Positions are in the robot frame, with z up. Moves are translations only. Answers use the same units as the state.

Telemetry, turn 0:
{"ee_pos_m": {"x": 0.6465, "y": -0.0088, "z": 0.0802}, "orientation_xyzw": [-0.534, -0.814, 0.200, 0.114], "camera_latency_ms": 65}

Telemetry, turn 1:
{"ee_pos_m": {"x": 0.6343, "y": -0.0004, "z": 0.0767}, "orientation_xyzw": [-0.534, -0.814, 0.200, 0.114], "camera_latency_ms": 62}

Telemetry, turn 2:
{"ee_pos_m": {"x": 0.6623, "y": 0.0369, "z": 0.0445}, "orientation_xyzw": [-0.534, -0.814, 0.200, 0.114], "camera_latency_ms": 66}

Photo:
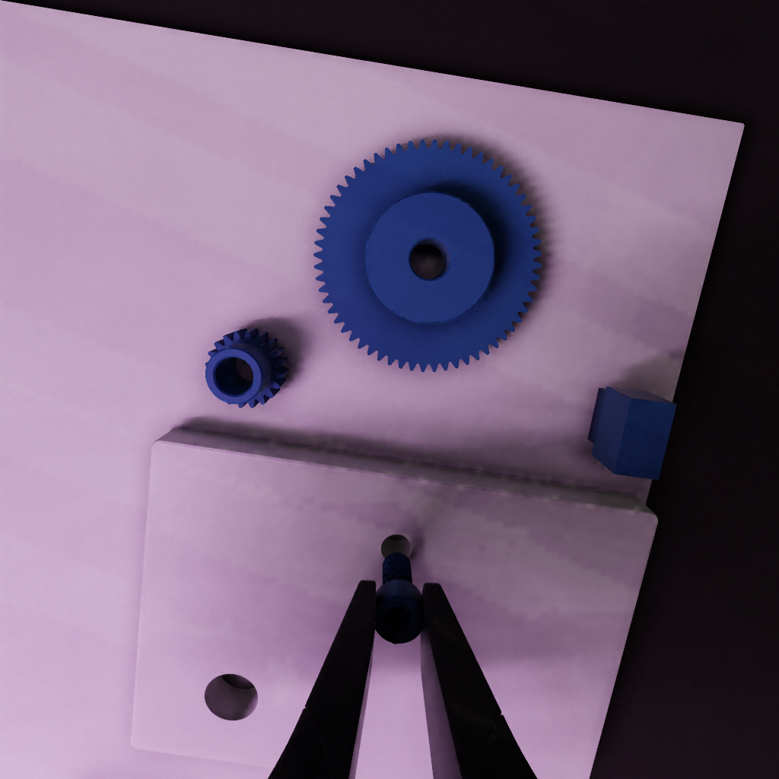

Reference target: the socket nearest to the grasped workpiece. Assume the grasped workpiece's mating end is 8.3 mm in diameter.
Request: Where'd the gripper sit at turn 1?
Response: {"x": 0.6343, "y": -0.0004, "z": 0.0767}

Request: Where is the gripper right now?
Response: {"x": 0.6623, "y": 0.0369, "z": 0.0445}

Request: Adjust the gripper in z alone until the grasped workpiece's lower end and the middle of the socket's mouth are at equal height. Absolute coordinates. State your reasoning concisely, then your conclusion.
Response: Now at {"x": 0.6623, "y": 0.0369, "z": 0.0445}
Move by {"x": 0.0000, "y": 0.0000, "z": -0.0040}
x: 0.6623 + 0.0000 = 0.6623
y: 0.0369 + 0.0000 = 0.0369
z: 0.0445 - 0.0040 = 0.0405
Final answer: {"x": 0.6623, "y": 0.0369, "z": 0.0405}
